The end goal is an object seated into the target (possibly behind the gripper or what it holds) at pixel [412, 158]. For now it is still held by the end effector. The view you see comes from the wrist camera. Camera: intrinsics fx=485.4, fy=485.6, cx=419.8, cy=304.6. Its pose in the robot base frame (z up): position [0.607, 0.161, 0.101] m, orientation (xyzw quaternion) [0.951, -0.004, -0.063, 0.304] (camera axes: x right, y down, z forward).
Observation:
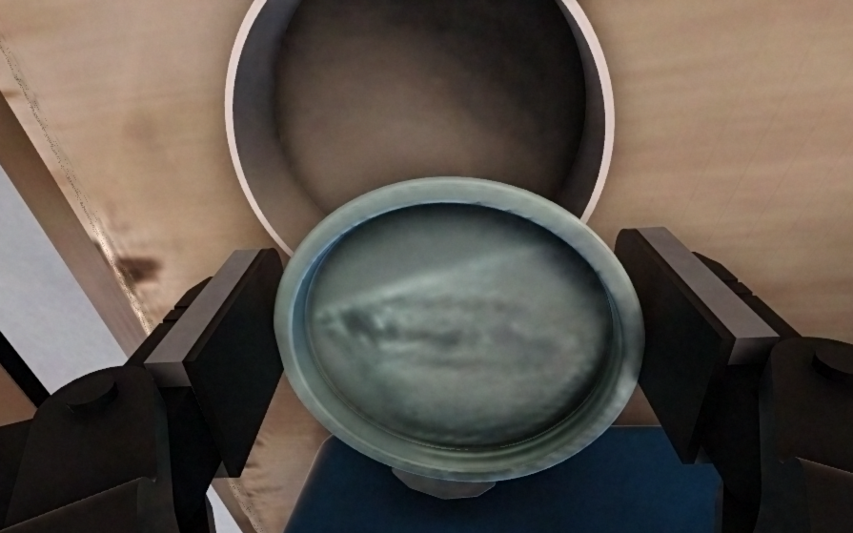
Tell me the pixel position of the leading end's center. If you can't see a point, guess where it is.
(453, 334)
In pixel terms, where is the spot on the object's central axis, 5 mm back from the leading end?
(451, 349)
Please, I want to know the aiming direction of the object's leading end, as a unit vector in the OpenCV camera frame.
[0.13, -0.52, 0.84]
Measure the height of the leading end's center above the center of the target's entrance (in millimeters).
3.4
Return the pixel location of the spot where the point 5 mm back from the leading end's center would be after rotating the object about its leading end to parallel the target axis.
(451, 351)
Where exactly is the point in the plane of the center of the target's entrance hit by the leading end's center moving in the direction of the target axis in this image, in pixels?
(454, 323)
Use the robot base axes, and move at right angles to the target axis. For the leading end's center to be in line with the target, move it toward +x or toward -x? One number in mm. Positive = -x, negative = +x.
6.6
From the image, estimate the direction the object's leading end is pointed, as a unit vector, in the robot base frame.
[0.01, -0.07, -1.00]
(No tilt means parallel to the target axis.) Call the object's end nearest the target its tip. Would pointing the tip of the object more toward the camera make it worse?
No
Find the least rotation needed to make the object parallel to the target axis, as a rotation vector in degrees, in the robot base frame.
[4, 1, 0]
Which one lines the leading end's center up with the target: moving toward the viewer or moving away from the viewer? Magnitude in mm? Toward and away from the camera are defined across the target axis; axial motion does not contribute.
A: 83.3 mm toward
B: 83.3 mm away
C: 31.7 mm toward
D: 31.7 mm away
C
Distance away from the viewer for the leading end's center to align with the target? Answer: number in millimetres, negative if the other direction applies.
-31.7
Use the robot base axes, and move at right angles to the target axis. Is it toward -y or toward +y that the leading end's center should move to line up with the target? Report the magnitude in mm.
33.6 mm +y
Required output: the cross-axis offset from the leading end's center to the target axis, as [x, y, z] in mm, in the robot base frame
[-6.6, 33.6, 0.0]
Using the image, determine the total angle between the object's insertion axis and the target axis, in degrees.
4
